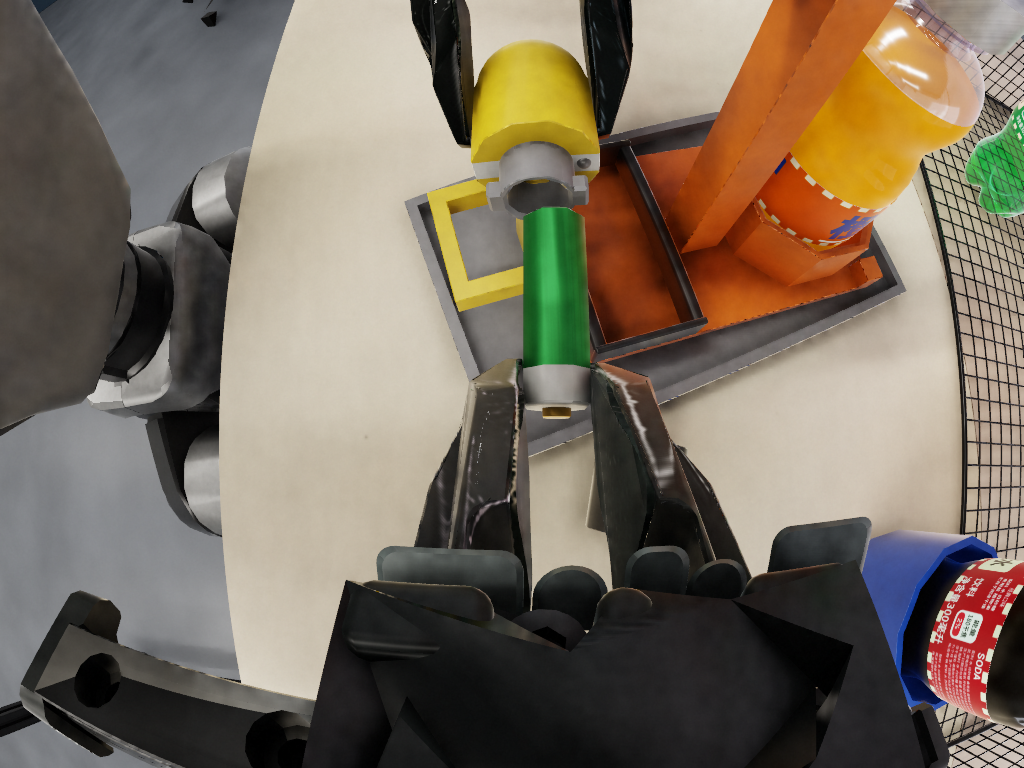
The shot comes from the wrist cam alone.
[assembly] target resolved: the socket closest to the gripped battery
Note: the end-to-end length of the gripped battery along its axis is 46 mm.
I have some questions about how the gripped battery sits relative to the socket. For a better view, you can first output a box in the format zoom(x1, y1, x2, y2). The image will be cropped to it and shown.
zoom(400, 110, 780, 490)
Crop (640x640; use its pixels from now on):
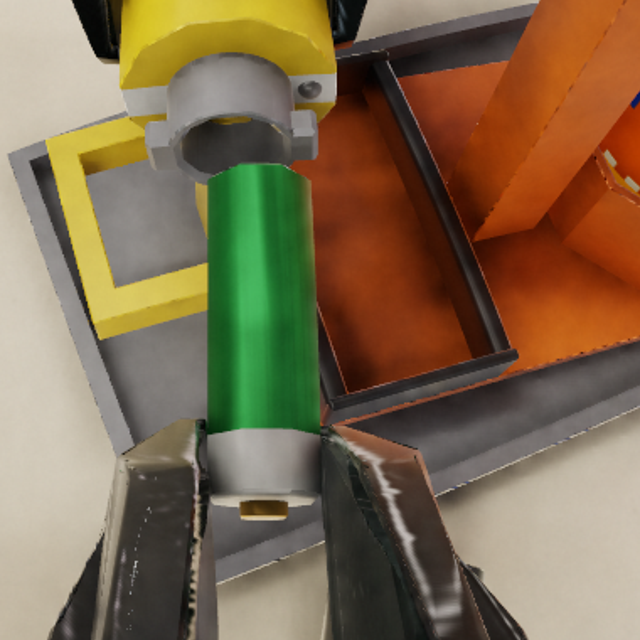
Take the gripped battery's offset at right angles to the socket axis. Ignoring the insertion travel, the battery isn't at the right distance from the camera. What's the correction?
Move it farther from the camera.
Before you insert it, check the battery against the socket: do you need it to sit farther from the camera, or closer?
Farther
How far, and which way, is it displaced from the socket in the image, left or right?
3 mm right
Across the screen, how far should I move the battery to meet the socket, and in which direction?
3 mm to the left
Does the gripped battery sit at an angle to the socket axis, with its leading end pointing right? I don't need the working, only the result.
Yes
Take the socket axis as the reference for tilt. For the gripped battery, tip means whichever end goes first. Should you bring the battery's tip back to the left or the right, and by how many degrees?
The left, 2°
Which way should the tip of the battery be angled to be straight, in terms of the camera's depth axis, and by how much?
Away from the camera, 6°
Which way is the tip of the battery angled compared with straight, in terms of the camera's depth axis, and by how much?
Toward the camera, 6°
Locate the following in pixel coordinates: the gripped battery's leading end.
[258, 184]
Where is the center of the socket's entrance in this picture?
[232, 152]
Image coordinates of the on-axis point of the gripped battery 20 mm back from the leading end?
[261, 319]
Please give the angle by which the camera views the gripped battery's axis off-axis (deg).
62
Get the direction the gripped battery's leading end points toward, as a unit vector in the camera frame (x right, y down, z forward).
[0.01, -0.99, 0.16]
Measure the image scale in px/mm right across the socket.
6.6
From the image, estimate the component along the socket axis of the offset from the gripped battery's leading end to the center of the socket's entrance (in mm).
11
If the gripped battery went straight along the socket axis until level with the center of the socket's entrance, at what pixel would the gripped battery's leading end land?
[254, 125]
